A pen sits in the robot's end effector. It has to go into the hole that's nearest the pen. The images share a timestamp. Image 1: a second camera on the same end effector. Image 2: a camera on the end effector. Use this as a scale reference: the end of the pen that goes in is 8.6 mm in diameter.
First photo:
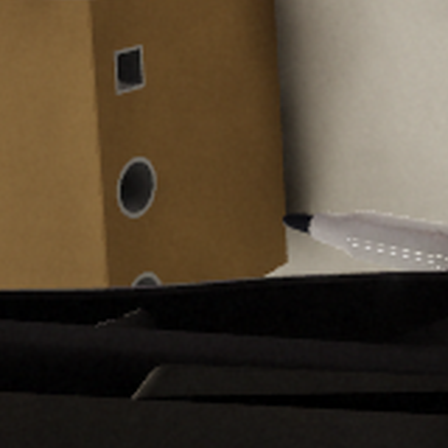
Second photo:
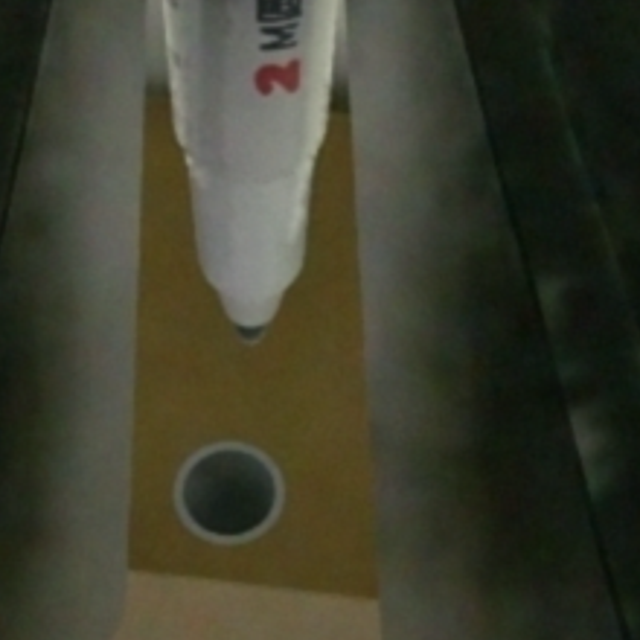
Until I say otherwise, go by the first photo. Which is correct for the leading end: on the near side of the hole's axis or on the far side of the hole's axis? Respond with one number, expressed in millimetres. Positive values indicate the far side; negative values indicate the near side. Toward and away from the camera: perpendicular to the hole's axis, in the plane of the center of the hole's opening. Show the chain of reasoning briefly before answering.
The first photo: leading end at (283, 218), hole at (136, 187)
The second photo: leading end at (251, 336), hole at (229, 492)
Let g be the gap along the axis, d the offset away from the first photo's camera, and s the offset downward in the first photo
s ≈ 2.4 mm
In the first photo it looks 25.1 mm out along the axis: 0.79 g + 0.62 d = 25.1
In the second photo it looks 2.7 mm across the axis (right is positive): 0.51 d + 0.86 s = 2.7
Solving: g = 30.8 mm, d = 1.2 mm
So: +1.2
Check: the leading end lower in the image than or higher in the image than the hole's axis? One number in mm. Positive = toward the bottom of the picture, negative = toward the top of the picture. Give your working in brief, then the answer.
Leading end at (283, 218), hole at (136, 187)
Gap along the axis ≈ 31.0 mm
Pushed straight in, it lands at (139, 201)
Its miss has a component of 13.4 px toward the bottom of the picture
Scale that way ≈ 5.63 px/mm
Offset = 13.4 / 5.63 = 2.4 mm
So: +2.4
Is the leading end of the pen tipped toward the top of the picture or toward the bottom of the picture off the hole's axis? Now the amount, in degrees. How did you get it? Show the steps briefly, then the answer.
Leading end at (283, 218)
20 mm back along its center line: (381, 238)
If it were straight, that would be at (387, 231)
The difference has a component of 7.9 px toward the bottom of the picture
At about 6.29 px/mm, that's 7.9 / 6.29 = 1.3 mm
Its tail end leans asin(1.3 / 20) = 4° that way, so its leading end points toward the top of the picture
So: 4 degrees up
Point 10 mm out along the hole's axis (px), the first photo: (181, 192)
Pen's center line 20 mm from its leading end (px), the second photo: (250, 229)
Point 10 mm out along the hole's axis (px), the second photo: (226, 447)
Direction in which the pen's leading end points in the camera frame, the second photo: [0.02, 0.48, 0.87]
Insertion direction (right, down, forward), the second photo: [0.04, 0.58, 0.82]
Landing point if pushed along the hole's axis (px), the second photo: (256, 491)
